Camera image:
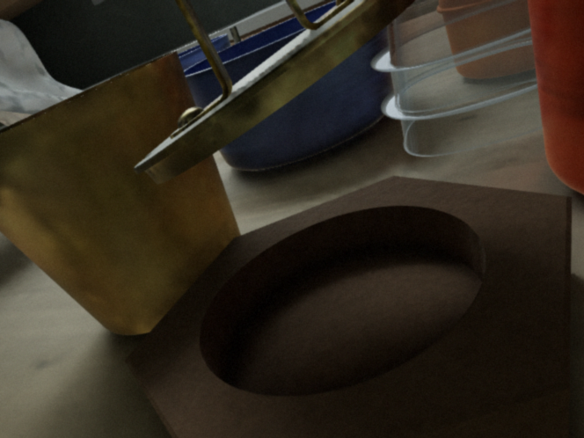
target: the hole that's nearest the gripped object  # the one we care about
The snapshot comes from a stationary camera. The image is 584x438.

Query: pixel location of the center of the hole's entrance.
(333, 281)
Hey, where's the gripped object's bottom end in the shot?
(282, 86)
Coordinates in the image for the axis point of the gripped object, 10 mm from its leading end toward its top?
(248, 27)
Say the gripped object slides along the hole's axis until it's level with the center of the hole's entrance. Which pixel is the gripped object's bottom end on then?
(340, 250)
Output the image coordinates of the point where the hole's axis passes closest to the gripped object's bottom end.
(266, 106)
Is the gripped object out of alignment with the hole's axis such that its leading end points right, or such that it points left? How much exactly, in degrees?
12 degrees right
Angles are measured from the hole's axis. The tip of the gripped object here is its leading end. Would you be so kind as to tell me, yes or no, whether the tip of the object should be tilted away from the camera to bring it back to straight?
Yes
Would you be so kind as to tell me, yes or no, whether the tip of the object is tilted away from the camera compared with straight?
No
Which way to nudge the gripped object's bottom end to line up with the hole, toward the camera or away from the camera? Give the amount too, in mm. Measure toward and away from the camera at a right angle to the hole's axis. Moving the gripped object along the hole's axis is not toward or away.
12 mm toward
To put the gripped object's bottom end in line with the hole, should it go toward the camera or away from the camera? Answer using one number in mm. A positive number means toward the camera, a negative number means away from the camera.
12
